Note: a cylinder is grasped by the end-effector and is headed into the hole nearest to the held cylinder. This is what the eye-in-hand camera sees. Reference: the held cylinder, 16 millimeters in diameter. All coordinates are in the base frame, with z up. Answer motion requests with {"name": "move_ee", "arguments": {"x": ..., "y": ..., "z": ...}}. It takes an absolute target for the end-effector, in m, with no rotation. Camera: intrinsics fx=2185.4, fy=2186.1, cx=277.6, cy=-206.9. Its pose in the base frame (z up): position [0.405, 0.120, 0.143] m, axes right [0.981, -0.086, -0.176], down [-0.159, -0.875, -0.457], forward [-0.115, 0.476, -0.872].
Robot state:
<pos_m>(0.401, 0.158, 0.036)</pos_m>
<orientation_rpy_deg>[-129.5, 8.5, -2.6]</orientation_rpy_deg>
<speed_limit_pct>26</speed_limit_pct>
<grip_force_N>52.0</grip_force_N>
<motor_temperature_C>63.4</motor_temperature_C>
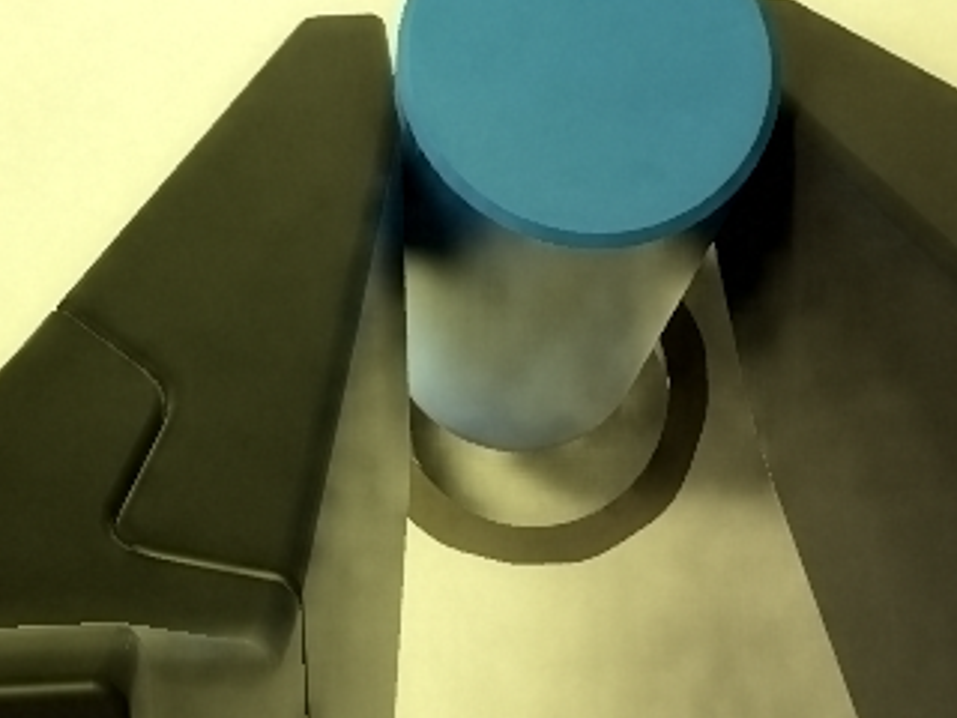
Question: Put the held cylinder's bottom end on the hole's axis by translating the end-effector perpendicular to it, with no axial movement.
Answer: {"name": "move_ee", "arguments": {"x": 0.401, "y": 0.155, "z": 0.036}}

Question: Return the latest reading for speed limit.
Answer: 26%
